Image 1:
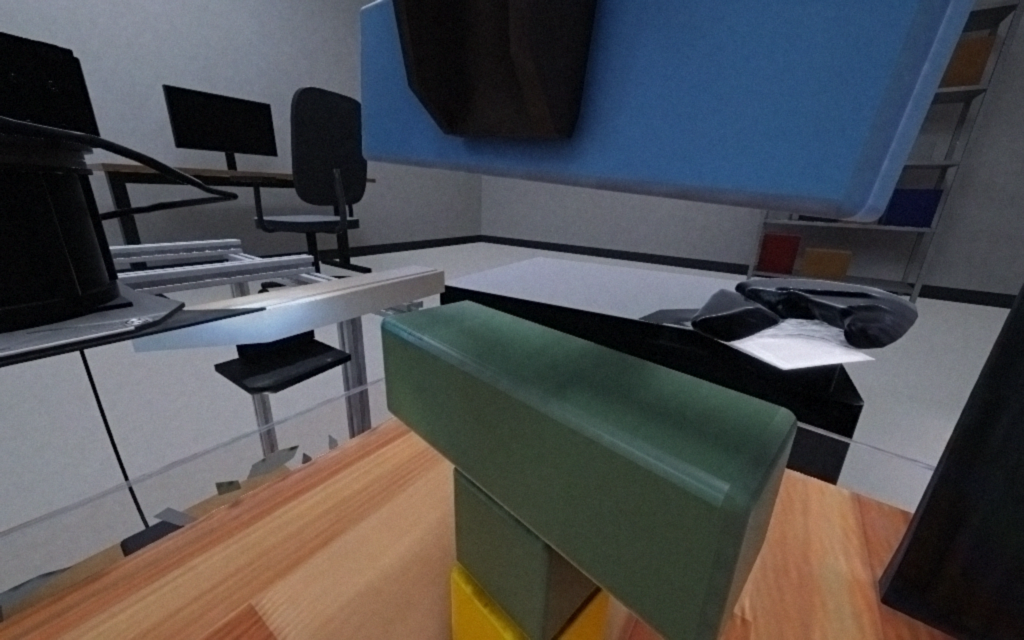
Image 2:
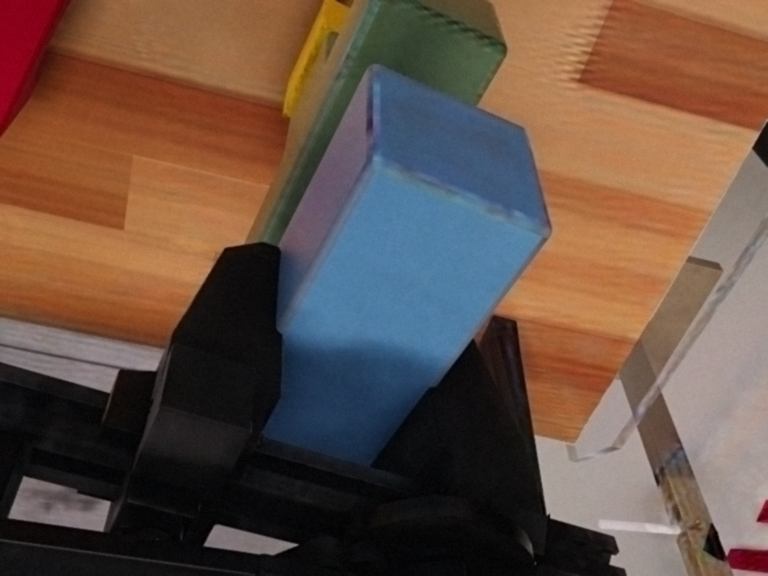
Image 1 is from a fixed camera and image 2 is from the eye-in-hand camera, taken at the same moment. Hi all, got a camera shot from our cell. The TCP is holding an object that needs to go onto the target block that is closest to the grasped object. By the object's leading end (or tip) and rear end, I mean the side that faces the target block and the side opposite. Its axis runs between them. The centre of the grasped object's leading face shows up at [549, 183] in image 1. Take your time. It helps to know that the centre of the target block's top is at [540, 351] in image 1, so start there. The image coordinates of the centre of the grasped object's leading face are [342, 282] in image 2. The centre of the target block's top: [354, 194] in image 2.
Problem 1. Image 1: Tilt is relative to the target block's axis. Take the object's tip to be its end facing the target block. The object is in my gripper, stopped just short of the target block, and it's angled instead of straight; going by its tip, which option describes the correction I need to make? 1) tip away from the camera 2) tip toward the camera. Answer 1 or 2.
2
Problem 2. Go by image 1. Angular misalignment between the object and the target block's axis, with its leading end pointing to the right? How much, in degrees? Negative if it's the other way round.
-5
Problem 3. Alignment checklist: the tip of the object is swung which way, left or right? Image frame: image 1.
left
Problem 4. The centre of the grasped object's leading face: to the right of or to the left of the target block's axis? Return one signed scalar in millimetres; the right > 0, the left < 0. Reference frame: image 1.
-0.2
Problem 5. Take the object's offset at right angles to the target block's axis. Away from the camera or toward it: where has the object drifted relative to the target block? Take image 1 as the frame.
Toward it
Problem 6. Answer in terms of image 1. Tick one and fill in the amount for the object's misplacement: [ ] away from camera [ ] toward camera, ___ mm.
Toward camera, 2.1 mm
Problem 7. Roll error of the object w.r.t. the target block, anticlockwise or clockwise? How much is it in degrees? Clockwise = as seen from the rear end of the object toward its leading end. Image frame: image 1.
0°
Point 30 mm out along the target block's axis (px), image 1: [549, 202]
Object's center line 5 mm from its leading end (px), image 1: [553, 153]
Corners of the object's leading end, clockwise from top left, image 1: [359, 160], [462, 172], [879, 224], [857, 221]
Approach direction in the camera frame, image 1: [-0.03, 0.95, 0.31]
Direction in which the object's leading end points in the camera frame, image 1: [-0.11, 0.93, 0.34]
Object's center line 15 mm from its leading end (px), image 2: [339, 337]
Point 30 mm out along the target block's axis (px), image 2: [353, 270]
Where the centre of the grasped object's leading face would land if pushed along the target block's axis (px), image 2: [345, 195]
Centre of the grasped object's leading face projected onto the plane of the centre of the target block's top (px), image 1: [539, 355]
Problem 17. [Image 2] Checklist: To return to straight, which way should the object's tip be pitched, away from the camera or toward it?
The tip should be pitched 5° away from the camera.
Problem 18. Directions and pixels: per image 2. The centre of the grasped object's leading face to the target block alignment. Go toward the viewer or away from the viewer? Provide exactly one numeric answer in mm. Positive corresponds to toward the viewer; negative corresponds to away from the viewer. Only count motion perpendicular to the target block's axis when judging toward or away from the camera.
0.5
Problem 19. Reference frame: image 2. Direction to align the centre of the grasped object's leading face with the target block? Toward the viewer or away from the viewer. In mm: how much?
0.5 mm toward
